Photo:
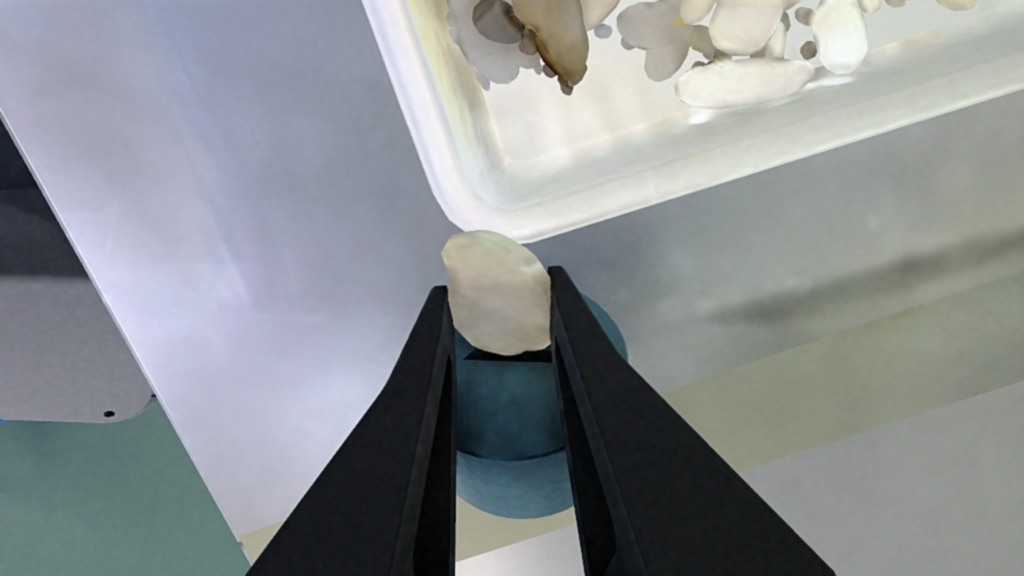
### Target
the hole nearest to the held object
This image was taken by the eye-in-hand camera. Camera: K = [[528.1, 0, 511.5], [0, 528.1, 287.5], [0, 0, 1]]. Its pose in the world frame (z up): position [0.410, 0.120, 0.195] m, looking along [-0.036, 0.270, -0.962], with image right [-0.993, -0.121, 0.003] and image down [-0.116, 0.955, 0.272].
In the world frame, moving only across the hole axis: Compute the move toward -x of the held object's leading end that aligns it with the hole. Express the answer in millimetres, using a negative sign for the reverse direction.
0

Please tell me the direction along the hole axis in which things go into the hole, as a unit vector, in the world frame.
[-0.20, 0.85, -0.49]

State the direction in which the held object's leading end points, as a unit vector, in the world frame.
[-0.24, 0.75, -0.62]

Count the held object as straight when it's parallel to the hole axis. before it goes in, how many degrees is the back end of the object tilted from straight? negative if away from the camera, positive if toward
+9°
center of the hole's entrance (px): (514, 355)
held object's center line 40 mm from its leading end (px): (485, 256)
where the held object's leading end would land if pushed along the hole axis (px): (514, 355)
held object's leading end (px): (514, 352)

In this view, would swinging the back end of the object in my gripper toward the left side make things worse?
Yes

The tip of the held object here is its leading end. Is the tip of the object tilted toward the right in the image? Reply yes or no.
yes
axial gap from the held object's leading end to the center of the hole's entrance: 1 mm

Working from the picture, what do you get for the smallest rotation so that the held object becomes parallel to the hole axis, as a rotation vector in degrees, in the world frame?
[9, 0, -3]
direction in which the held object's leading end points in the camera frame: [0.15, 0.58, 0.80]
